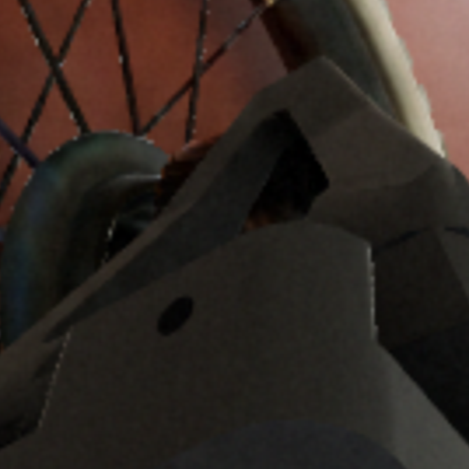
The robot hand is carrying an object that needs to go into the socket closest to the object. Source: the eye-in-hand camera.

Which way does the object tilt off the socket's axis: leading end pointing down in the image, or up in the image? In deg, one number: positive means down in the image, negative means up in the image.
-3

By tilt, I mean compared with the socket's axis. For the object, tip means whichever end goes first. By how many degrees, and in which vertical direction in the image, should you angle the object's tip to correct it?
3° down

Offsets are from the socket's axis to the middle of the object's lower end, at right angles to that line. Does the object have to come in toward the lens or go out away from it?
in

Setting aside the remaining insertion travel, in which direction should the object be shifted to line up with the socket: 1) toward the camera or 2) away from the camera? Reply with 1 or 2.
1

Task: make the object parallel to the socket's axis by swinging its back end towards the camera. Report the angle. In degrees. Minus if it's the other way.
-9
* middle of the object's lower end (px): (198, 211)
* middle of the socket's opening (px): (178, 287)
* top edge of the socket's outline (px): (155, 185)
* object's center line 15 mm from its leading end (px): (261, 195)
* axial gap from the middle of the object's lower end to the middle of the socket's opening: 3.8 mm
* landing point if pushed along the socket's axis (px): (181, 217)
